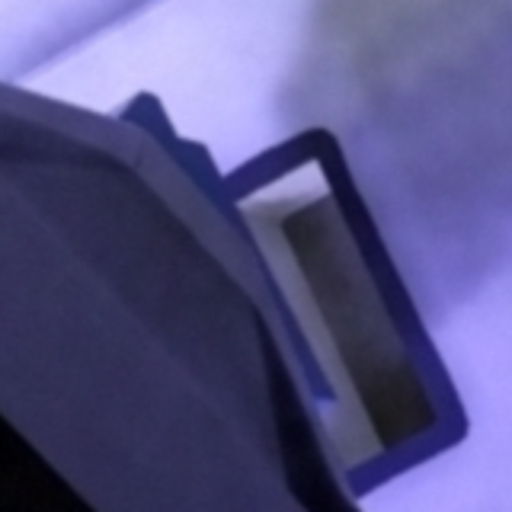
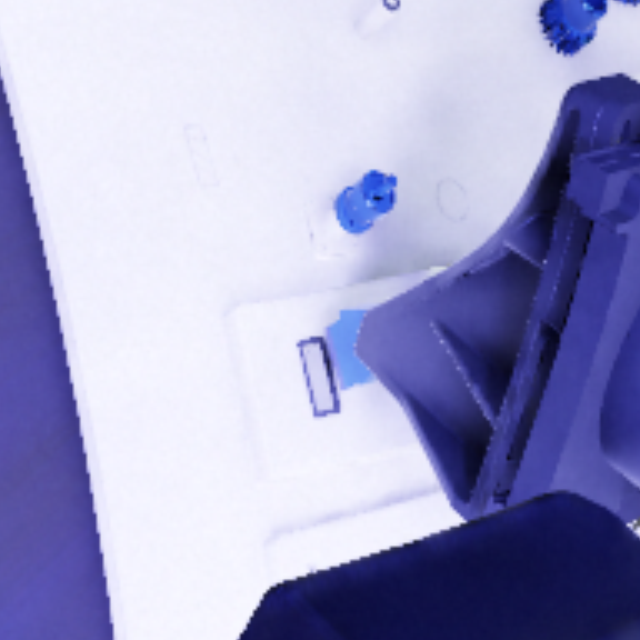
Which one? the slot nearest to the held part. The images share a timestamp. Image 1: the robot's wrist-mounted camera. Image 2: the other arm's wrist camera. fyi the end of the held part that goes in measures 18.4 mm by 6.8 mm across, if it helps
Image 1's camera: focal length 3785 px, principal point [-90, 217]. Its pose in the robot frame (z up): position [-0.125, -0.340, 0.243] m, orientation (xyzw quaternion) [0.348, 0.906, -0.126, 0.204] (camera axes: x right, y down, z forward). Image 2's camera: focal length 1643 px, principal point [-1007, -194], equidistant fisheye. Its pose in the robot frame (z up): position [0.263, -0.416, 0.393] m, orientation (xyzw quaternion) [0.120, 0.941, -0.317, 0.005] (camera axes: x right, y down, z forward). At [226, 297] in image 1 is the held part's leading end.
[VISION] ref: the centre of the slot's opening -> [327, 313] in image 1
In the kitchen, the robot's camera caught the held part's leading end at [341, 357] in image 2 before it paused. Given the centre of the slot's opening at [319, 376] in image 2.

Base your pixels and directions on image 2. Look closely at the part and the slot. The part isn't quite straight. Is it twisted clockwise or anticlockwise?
anticlockwise
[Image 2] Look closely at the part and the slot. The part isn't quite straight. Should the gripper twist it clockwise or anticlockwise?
clockwise
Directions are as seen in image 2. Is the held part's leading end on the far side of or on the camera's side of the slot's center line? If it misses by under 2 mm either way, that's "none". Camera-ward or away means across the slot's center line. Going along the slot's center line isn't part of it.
none
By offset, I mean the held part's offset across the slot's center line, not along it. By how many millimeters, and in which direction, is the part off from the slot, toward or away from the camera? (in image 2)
1.2 mm toward the camera
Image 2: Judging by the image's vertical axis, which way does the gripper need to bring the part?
Down
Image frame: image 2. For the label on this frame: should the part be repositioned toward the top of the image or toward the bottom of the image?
Bottom
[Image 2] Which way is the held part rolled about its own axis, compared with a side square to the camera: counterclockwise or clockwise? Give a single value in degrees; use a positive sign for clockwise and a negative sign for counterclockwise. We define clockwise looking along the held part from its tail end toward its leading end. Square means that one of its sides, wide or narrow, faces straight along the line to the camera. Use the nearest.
+11
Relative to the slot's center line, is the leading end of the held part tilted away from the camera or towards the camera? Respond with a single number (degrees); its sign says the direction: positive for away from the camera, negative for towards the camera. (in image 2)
0
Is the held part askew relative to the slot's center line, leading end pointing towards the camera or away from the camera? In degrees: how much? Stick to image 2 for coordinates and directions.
0°
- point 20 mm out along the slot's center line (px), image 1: [207, 292]
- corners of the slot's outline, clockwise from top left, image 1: [218, 206], [315, 153], [440, 422], [339, 474]
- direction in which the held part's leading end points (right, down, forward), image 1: [0.45, 0.08, 0.89]
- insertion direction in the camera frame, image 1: [0.46, 0.09, 0.89]
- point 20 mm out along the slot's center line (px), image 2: [360, 351]
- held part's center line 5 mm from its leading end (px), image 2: [351, 351]
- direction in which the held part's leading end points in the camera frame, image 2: [0.08, 0.59, 0.80]
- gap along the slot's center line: 13.0 mm
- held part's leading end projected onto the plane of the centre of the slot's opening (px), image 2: [314, 374]
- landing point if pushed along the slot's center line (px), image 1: [303, 310]
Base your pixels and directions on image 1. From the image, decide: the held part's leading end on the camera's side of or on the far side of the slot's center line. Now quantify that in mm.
far side, 1.7 mm
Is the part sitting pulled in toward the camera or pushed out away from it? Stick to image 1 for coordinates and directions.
Pushed out away from the camera, 1.7 mm.
